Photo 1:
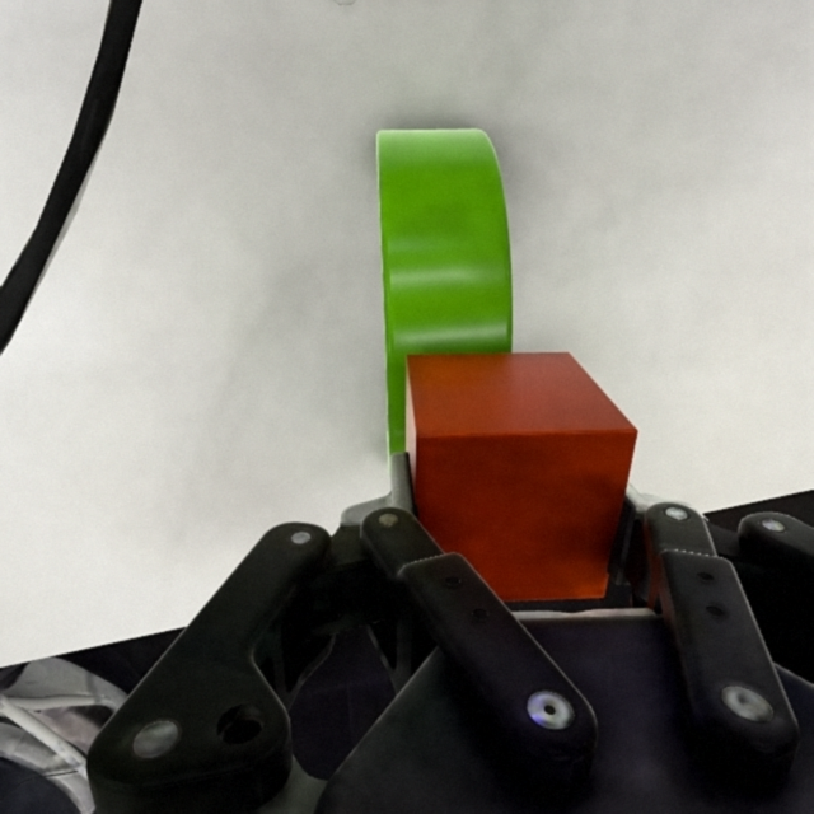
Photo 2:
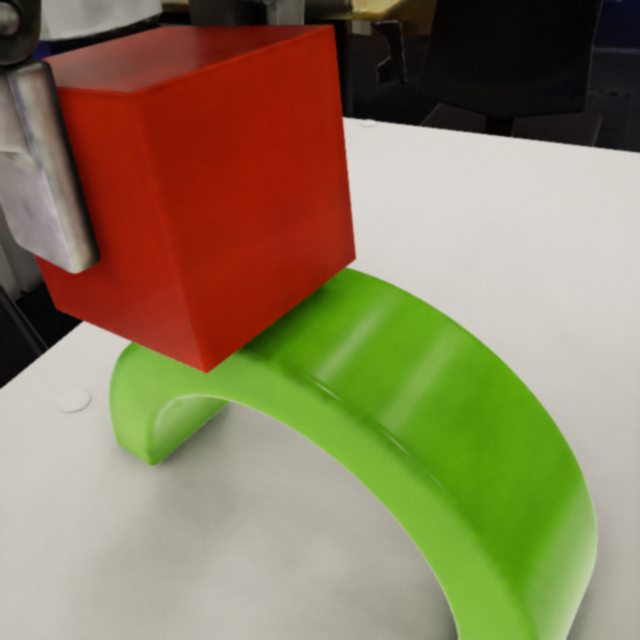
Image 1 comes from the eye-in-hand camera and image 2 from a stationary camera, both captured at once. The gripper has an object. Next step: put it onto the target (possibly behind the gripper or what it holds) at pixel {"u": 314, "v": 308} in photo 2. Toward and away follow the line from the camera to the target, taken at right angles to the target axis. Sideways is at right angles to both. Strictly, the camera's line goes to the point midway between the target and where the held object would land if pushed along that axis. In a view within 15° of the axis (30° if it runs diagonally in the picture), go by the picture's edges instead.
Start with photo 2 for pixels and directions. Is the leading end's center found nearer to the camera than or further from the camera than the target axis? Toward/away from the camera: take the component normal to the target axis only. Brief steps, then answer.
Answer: Photo 2: leading end at (208, 284), target at (314, 308)
Photo 1: leading end at (482, 425), target at (449, 354)
Let g be the gap along the axis, d the offset away from photo 2's camera, and s the offset to the right in photo 2
s ≈ -23.8 mm
In photo 2 it looks 7.0 mm out along the axis: 0.81 g + 0.58 d + 0.06 s = 7.0
In photo 1 it looks -0.8 mm across the axis (right is positive): -0.95 d - 0.3 s = -0.8
Solving: g = 4.4 mm, d = 8.4 mm
So: Further

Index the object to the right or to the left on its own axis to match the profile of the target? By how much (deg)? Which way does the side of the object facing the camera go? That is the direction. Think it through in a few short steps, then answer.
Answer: Across its leading end, its midline runs from (123, 339) to (277, 239)
Matched to the target, that would run from (124, 339) to (276, 239)
So it's rolled about 1° to the left
So: Right, 1°

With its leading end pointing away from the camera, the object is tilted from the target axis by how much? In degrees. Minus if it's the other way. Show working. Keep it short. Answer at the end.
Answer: If it were straight, the object would be seen about 57° from end-on
It's seen about 62° from end-on
Its tail end leans 62 - 57 = 5° further from the camera, so its leading end points nearer to the camera
So: -5

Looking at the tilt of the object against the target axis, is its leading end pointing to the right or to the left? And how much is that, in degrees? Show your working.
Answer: Leading end at (208, 284)
50 mm back along its center line: (155, 58)
If it were straight, that would be at (170, 61)
The difference has a component of 17.0 px to the left
At about 5.35 px/mm, that's 17.0 / 5.35 = 3.2 mm
Its tail end leans asin(3.2 / 50) = 4° that way, so its leading end points to the right
So: Right, 4°
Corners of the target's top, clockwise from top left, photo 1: (385, 318), (514, 314), (511, 388), (388, 393)
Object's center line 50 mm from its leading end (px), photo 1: (516, 519)
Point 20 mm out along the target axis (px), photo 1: (458, 372)
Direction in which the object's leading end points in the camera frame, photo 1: [-0.04, -0.43, 0.90]
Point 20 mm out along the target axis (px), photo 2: (310, 232)
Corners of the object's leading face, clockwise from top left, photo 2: (55, 309), (210, 223), (357, 259), (206, 375)
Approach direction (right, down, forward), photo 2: [0.04, 0.80, 0.60]
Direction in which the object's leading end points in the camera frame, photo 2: [0.11, 0.83, 0.54]
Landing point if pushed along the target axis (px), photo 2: (211, 299)
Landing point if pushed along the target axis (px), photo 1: (480, 420)

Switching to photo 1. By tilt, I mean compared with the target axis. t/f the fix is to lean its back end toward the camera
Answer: true

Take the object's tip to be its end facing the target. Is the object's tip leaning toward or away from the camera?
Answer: It's leaning toward the camera.
